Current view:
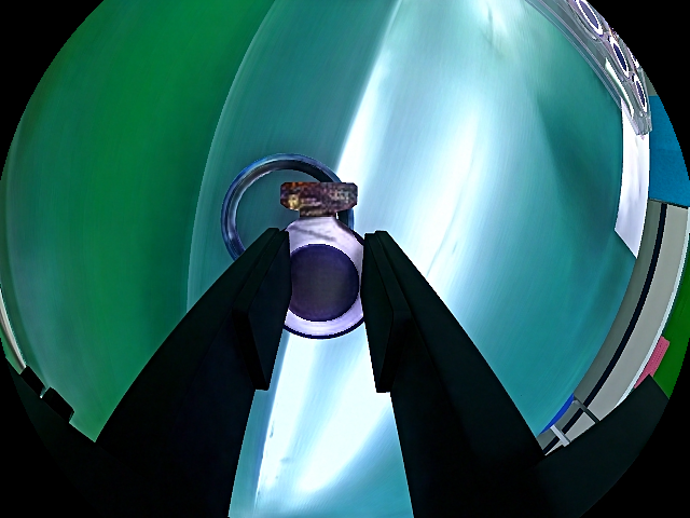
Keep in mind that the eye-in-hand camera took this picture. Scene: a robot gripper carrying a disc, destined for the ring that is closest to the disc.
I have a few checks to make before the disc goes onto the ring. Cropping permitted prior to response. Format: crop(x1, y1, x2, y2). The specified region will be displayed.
crop(170, 120, 500, 450)
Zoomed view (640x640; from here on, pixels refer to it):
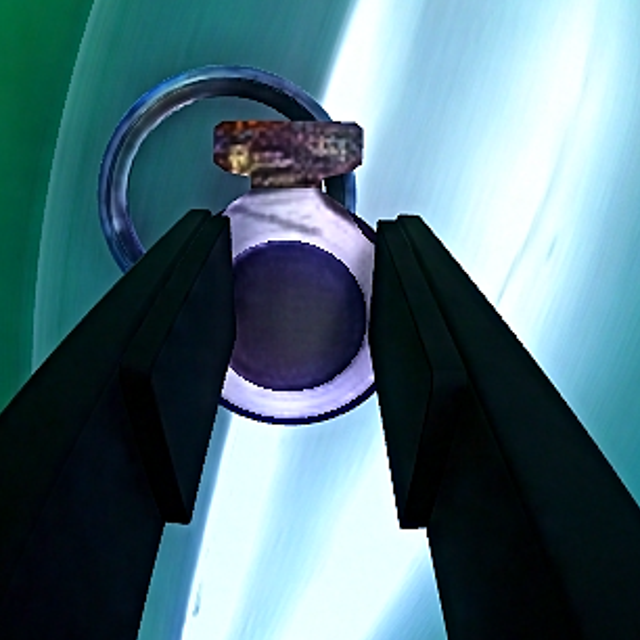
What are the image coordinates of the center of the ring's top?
(221, 200)
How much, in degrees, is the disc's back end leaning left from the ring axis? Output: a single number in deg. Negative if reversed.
4
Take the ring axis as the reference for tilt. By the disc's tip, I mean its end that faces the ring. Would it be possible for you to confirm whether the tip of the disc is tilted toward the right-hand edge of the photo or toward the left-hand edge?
It is tilted toward the right-hand edge.
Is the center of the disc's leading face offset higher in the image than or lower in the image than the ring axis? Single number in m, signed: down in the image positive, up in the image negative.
0.0133
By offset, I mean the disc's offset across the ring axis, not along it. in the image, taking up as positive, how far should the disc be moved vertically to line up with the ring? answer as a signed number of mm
+13.3 mm
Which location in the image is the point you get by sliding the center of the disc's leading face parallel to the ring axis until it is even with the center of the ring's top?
(286, 270)
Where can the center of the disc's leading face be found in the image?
(286, 278)
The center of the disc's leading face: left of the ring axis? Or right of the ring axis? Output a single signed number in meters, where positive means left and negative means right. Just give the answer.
-0.0114
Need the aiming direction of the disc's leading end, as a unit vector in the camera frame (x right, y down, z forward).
[-0.05, -0.24, 0.97]
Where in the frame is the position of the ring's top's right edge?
(357, 197)
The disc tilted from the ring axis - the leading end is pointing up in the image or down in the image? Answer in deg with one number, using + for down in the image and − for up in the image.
2
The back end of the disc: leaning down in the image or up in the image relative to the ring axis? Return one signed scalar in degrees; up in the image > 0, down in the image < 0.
2
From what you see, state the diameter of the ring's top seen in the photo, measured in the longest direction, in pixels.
263 px
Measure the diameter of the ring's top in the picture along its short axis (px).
258 px
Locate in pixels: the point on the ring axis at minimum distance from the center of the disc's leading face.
(217, 204)
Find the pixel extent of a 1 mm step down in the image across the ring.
5.5
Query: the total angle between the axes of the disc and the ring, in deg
5°
